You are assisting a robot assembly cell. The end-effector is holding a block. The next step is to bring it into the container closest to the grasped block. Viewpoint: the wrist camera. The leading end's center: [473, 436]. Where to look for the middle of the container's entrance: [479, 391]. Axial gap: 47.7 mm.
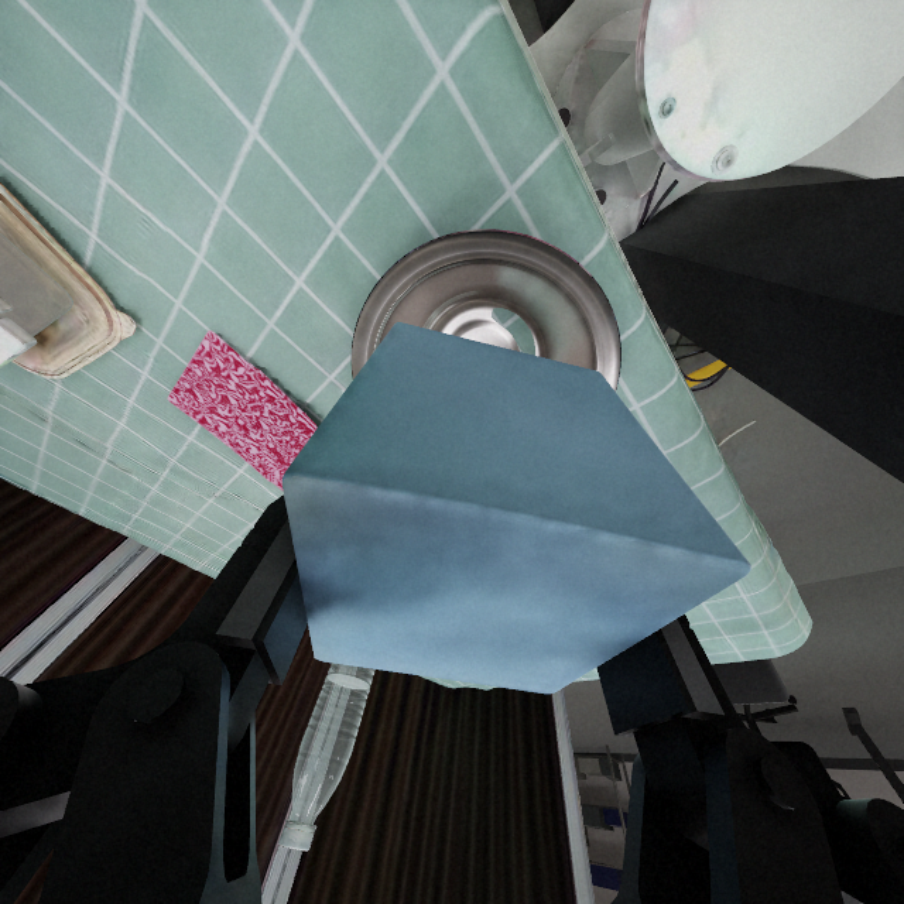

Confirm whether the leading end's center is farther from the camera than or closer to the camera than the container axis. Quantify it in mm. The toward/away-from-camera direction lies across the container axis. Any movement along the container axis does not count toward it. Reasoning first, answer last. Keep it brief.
Leading end at [473, 436], container at [479, 391]
Gap along the axis ≈ 47.7 mm
Pushed straight in, it lands at [479, 381]
Its miss has a component of 10.0 px closer to the camera
Scale that way ≈ 1.8 px/mm
Offset = 10.0 / 1.8 = 5.6 mm
=> 5.6 mm closer
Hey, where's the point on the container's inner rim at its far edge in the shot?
[469, 482]
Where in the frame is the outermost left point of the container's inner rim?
[355, 380]
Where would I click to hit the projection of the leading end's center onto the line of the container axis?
[473, 447]
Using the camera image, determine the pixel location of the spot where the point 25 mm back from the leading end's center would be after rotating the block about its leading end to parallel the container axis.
[468, 481]
